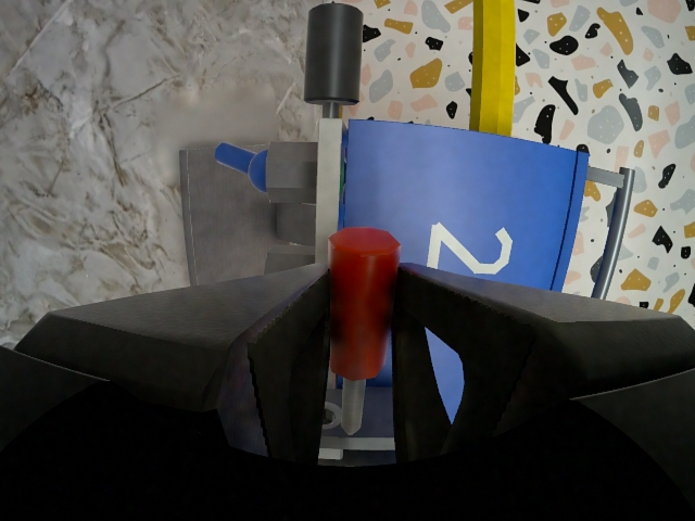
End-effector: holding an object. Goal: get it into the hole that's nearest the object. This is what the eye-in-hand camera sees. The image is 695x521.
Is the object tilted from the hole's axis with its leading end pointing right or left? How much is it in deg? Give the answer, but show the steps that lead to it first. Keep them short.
Leading end at (350, 432)
50 mm back along its center line: (358, 326)
If it were straight, that would be at (359, 316)
The difference has a component of 1.2 px left
At about 3.61 px/mm, that's 1.2 / 3.61 = 0.3 mm
Its rear end leans asin(0.3 / 50) = 0° that way
Final answer: 0 degrees
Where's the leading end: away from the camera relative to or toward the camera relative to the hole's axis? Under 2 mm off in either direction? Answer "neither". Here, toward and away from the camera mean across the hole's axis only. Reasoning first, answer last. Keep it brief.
Leading end at (350, 432), hole at (323, 414)
Gap along the axis ≈ 6.8 mm
Pushed straight in, it lands at (349, 443)
Its miss has a component of 27.2 px toward the camera
Scale that way ≈ 1.84 px/mm
Offset = 27.2 / 1.84 = 14.8 mm
Final answer: Toward
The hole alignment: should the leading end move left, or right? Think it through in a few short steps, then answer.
Leading end at (350, 432), hole at (323, 414)
Gap along the axis ≈ 6.8 mm
Pushed straight in, it lands at (349, 443)
Its miss has a component of 26.6 px right
Scale that way ≈ 2.54 px/mm
Offset = 26.6 / 2.54 = 10.5 mm
Final answer: Left
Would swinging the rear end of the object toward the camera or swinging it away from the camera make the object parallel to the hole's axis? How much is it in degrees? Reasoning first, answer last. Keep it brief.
Leading end at (350, 432)
50 mm back along its center line: (358, 326)
If it were straight, that would be at (359, 316)
The difference has a component of 9.4 px toward the camera
At about 1.84 px/mm, that's 9.4 / 1.84 = 5.1 mm
Its rear end leans asin(5.1 / 50) = 6° that way, so its leading end points away from the camera
Final answer: Away, 6 degrees
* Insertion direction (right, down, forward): [-0.05, 0.94, 0.35]
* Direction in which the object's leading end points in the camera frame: [-0.04, 0.90, 0.44]
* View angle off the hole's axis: 43 degrees
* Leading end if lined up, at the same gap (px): (324, 403)
